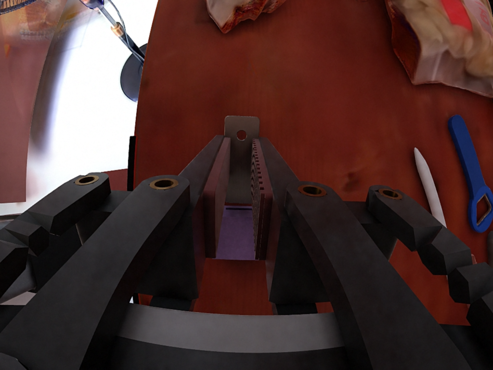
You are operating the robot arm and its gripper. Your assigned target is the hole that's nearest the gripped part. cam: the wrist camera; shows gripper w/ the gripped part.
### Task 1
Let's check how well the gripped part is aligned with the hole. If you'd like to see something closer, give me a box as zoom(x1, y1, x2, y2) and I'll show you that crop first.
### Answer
zoom(190, 100, 330, 240)
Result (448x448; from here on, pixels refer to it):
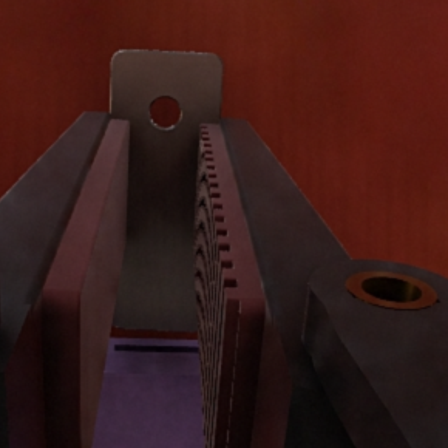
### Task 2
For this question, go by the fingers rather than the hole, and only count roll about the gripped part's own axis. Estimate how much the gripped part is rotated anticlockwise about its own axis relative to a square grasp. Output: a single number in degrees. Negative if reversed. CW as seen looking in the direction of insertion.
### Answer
-1
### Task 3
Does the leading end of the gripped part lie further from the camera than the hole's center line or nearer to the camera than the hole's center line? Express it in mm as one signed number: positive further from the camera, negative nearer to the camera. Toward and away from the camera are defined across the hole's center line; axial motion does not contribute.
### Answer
0
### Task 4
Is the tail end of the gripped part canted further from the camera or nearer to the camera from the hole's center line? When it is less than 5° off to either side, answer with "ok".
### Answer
ok
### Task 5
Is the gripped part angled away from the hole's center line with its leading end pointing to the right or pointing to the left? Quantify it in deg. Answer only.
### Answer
Left, 1°
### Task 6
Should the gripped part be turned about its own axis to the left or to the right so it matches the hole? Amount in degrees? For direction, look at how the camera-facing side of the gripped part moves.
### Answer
Right, 1°
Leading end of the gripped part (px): (156,329)
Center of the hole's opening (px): (168,349)
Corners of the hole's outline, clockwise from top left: (114,344), (222,347), (222,353), (113,350)
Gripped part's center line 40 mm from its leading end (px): (165,100)
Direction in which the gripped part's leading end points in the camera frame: [-0.04, 0.94, 0.32]
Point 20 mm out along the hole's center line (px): (171,241)
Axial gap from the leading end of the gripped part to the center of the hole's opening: 4 mm
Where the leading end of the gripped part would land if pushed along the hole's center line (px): (156,349)
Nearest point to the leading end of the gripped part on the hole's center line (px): (168,329)
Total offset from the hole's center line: 2 mm
